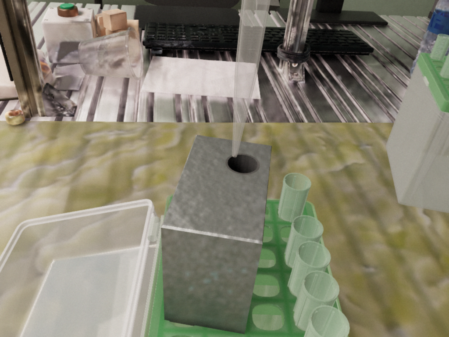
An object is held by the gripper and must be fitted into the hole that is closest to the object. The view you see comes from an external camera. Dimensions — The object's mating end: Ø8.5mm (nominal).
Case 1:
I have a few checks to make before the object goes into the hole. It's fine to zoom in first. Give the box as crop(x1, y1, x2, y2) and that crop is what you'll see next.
crop(180, 80, 290, 190)
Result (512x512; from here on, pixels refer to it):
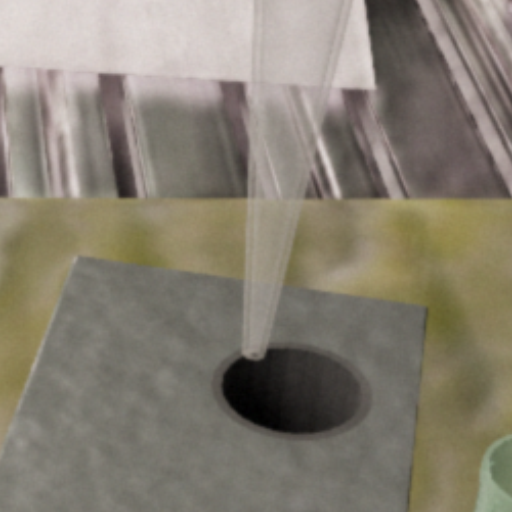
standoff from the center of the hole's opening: 0.24 cm
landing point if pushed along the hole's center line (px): [251, 375]

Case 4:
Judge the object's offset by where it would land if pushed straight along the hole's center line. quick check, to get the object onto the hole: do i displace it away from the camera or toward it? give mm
toward the camera, 1.4 mm

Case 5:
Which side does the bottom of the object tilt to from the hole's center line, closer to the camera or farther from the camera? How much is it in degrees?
7° closer

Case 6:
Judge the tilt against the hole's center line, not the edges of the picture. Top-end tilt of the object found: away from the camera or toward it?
The top end is tilted 7° away from the camera.
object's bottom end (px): [253, 354]

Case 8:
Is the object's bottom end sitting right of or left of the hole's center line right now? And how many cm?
0.38 cm left

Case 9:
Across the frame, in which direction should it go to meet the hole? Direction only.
right
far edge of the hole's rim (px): [296, 348]
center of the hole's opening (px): [291, 389]

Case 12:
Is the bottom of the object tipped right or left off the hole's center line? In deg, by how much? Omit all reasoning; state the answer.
1° left
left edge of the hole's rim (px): [221, 381]
